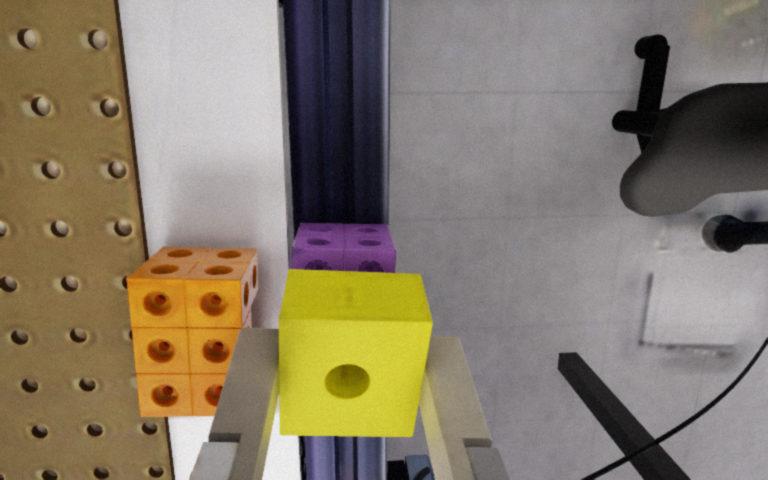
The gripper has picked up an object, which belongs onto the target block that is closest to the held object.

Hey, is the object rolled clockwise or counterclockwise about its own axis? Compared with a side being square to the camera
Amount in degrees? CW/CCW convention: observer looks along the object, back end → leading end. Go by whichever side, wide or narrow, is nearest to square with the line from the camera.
Clockwise, 4 degrees
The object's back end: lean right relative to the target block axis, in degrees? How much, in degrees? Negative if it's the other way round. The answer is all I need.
-1
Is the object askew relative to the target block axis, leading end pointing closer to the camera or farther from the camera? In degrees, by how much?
Closer, 11 degrees
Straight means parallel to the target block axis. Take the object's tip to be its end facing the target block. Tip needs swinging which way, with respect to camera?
Away from the camera.
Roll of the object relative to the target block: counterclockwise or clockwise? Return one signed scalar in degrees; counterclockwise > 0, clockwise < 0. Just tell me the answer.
-2
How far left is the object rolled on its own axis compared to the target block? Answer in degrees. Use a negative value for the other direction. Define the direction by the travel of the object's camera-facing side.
-2
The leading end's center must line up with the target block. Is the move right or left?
Left
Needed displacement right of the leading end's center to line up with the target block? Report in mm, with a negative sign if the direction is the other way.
-3.1
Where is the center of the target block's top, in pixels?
[343, 318]
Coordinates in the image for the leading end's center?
[351, 327]
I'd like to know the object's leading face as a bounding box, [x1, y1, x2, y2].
[287, 267, 421, 379]
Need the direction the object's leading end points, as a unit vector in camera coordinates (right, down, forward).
[-0.07, -0.46, 0.88]
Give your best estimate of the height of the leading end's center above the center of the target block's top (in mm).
8.6 mm
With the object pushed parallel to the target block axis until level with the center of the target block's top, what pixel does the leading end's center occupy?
[350, 318]
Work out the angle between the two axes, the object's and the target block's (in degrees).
11 degrees
